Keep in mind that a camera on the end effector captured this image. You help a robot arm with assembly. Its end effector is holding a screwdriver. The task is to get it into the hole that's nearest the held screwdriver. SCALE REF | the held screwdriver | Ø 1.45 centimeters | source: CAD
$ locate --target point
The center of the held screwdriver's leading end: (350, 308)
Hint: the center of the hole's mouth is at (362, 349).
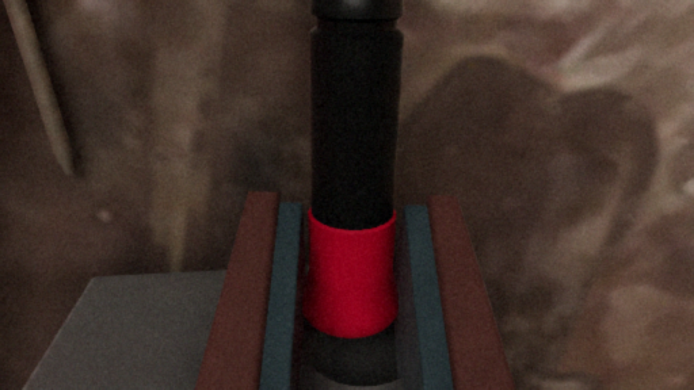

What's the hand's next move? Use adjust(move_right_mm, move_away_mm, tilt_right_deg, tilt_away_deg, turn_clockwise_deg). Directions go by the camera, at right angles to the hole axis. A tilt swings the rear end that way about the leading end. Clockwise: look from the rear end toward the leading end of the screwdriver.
adjust(1.8, -4.1, -1, 4, 0)
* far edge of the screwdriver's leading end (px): (350, 280)
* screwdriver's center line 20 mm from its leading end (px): (353, 181)
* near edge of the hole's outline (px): (362, 386)
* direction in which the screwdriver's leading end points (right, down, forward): [-0.02, 0.91, 0.42]
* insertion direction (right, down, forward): [-0.01, 0.94, 0.35]
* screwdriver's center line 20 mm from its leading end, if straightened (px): (351, 177)
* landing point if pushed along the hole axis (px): (349, 331)
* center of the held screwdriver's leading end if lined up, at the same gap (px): (362, 324)
